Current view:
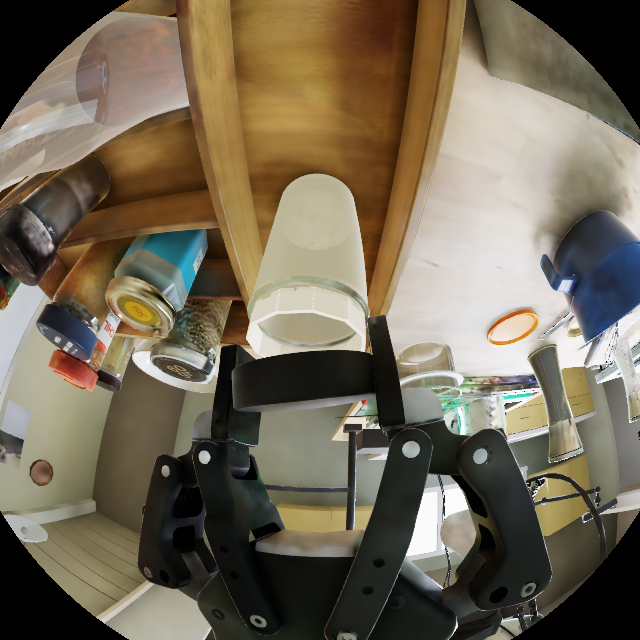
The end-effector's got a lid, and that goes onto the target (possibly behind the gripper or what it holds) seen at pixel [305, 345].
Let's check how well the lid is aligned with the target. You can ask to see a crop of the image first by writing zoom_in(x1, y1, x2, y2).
zoom_in(200, 240, 420, 460)
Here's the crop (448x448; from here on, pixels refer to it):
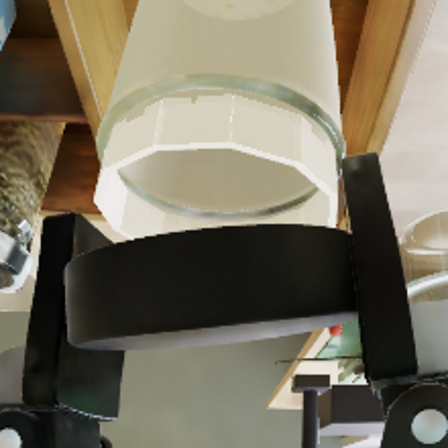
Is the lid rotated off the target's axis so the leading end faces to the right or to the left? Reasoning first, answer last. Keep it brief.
Leading end at (211, 262)
10 mm back along its center line: (217, 319)
If it were straight, that would be at (207, 317)
The difference has a component of 10.1 px to the right
At about 5.92 px/mm, that's 10.1 / 5.92 = 1.7 mm
Its back end leans asin(1.7 / 10) = 10° that way, so its leading end points to the left
=> Left
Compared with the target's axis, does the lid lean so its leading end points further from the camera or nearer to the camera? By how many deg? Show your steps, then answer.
Leading end at (211, 262)
10 mm back along its center line: (217, 319)
If it were straight, that would be at (207, 317)
The difference has a component of 3.2 px further from the camera
At about 1.7 px/mm, that's 3.2 / 1.7 = 1.9 mm
Its back end leans asin(1.9 / 10) = 11° that way, so its leading end points nearer to the camera
=> Nearer, 11°
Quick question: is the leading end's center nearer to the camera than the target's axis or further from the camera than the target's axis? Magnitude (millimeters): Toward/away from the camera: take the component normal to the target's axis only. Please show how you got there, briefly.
Leading end at (211, 262), target at (215, 215)
Gap along the axis ≈ 8.9 mm
Pushed straight on, it lands at (215, 218)
Its miss has a component of 2.5 px further from the camera
Scale that way ≈ 2.57 px/mm
Offset = 2.5 / 2.57 = 1.0 mm
=> Further, 1.0 mm
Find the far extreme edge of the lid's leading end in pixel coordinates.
(205, 286)
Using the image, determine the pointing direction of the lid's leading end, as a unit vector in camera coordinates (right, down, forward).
[-0.11, -0.92, 0.38]
